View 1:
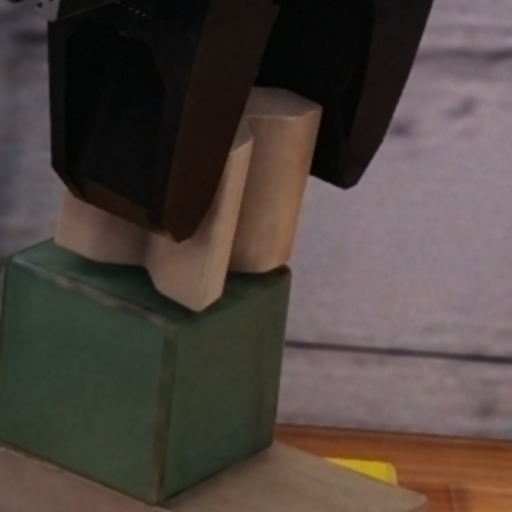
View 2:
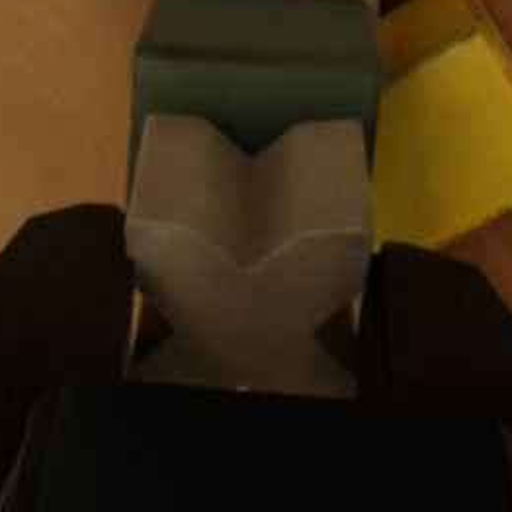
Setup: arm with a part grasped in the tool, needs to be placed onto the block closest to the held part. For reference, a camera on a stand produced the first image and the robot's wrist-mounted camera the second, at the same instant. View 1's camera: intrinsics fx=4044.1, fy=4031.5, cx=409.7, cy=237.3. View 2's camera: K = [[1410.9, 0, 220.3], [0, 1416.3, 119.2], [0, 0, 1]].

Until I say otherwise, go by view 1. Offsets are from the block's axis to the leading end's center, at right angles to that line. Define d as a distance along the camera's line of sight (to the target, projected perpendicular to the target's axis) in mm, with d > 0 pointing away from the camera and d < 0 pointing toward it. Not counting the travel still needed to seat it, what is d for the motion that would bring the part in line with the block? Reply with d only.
2

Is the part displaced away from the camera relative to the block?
No

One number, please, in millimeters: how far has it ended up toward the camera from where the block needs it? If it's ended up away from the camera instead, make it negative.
+2 mm

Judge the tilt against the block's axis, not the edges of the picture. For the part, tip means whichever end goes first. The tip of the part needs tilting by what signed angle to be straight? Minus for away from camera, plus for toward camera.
+4°

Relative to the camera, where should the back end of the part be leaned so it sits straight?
Away from the camera

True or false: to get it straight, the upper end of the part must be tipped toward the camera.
False

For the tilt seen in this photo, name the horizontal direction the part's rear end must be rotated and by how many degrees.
Left, 5°

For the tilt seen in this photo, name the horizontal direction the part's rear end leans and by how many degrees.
Right, 5°

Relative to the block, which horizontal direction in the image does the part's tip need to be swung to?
Right

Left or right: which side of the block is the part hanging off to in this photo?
right

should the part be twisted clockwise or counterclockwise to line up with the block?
clockwise

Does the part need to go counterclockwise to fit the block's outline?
No
